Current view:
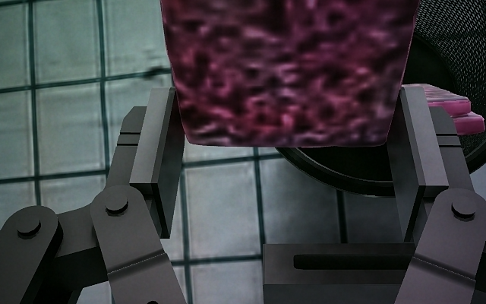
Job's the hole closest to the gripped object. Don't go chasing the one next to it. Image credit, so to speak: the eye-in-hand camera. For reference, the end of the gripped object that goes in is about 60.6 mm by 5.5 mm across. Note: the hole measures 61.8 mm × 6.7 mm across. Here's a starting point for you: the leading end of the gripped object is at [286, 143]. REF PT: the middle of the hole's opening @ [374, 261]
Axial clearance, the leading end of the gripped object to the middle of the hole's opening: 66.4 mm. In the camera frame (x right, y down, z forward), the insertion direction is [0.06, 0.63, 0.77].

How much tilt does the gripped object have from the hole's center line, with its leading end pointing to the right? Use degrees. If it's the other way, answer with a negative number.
-1

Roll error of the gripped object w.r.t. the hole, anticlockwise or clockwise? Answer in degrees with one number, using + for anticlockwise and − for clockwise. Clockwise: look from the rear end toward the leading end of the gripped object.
-1
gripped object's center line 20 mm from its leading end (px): [286, 96]
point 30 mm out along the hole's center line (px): [384, 218]
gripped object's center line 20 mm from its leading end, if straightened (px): [286, 96]
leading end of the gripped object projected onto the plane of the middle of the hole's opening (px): [286, 253]
